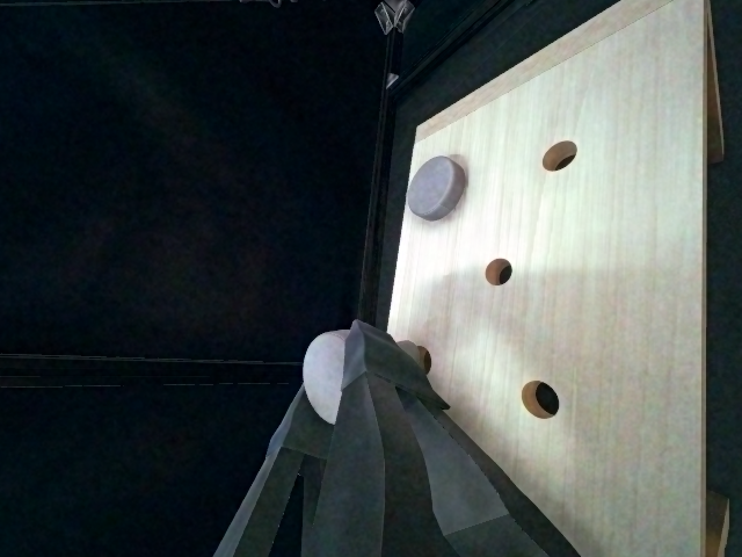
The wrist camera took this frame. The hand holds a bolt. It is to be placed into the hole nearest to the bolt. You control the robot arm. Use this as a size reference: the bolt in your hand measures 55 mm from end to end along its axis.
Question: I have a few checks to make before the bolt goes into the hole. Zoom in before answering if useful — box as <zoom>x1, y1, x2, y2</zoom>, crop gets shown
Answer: <zoom>360, 300, 480, 420</zoom>
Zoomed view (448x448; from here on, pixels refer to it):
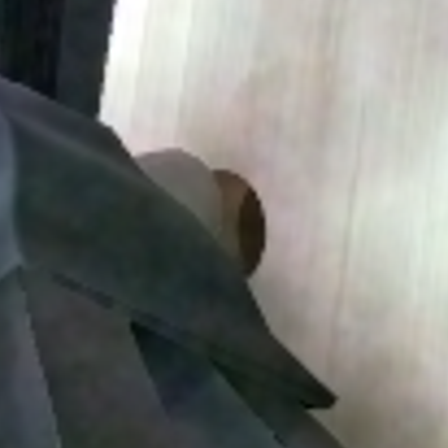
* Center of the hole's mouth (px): [221, 228]
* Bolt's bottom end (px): [178, 200]
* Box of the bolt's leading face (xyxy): [135, 148, 224, 254]
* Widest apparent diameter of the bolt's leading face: 108 px
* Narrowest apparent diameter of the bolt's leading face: 86 px
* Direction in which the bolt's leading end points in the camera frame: [0.64, 0.05, 0.77]
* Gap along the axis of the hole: 6.6 mm
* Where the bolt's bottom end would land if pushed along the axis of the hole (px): [212, 202]

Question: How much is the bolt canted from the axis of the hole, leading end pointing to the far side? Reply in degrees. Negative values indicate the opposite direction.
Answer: 12.6

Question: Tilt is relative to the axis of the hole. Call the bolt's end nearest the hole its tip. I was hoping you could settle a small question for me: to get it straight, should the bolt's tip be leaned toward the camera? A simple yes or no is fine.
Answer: Yes

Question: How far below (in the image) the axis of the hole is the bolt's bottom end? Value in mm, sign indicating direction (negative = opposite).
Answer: -3.5

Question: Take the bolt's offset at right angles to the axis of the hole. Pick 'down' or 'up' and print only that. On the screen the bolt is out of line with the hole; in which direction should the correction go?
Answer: down

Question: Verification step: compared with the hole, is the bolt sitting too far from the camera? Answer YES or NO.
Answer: YES

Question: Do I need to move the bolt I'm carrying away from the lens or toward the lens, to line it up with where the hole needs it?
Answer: I need to move it toward the lens.
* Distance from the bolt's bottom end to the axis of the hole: 3.9 mm
